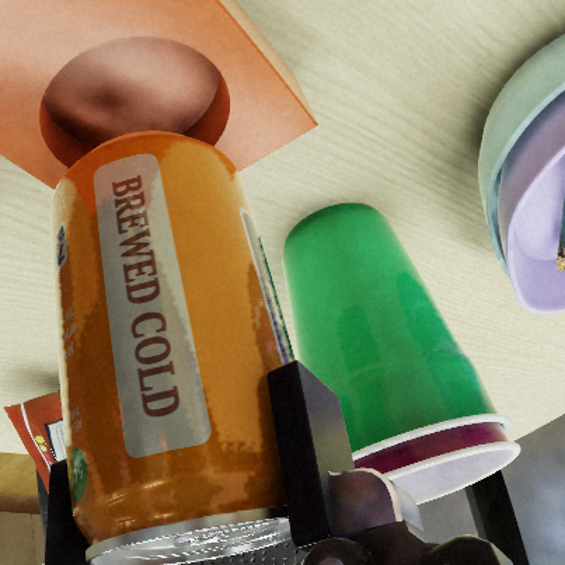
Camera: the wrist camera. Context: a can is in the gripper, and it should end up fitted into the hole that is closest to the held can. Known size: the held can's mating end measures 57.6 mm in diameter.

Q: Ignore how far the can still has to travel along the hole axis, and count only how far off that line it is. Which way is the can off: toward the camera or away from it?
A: Away from the camera, 13.6 mm.
